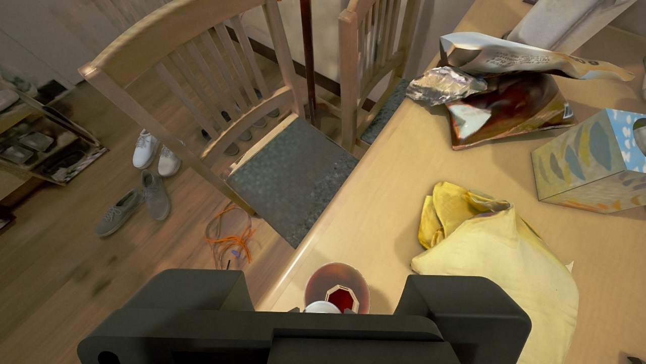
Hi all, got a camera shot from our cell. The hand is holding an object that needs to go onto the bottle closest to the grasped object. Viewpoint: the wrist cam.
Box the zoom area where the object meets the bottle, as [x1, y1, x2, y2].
[220, 214, 370, 364]
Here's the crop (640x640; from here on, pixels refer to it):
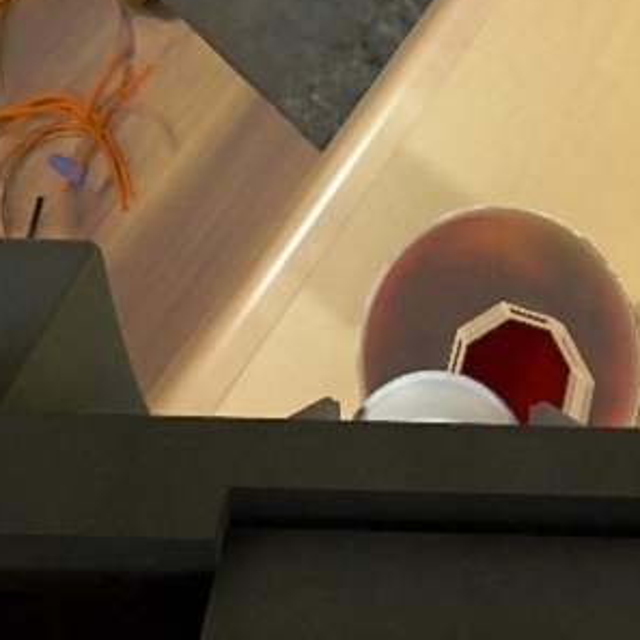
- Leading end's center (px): (433, 478)
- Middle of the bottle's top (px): (519, 391)
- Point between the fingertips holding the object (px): (427, 426)
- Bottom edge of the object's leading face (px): (433, 594)
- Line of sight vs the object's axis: 19 degrees
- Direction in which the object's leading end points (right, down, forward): [0.00, 0.25, 0.97]
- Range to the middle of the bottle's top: 18.2 cm
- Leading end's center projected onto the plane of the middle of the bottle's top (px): (433, 471)
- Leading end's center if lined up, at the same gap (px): (522, 396)
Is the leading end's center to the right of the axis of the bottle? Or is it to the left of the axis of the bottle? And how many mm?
14.7 mm left
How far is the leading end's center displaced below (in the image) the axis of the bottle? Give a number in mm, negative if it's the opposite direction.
11.6
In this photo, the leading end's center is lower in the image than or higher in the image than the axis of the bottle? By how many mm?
11.6 mm lower
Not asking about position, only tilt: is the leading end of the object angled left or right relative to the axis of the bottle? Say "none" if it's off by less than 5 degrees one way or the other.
none
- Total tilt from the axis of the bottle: 8 degrees
